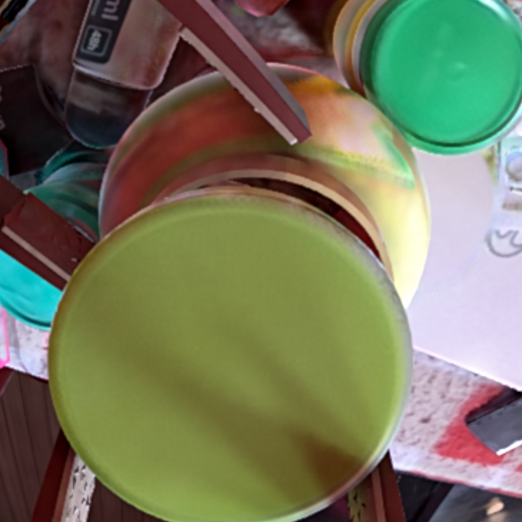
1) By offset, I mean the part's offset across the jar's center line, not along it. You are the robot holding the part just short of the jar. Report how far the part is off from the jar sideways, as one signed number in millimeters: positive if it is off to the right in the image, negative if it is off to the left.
-5 mm

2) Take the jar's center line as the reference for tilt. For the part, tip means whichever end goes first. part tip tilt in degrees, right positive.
-4

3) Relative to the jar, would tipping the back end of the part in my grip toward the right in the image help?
No

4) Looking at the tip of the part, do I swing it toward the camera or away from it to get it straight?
Toward

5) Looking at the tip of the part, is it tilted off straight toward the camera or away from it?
Away

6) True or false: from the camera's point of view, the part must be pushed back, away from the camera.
False
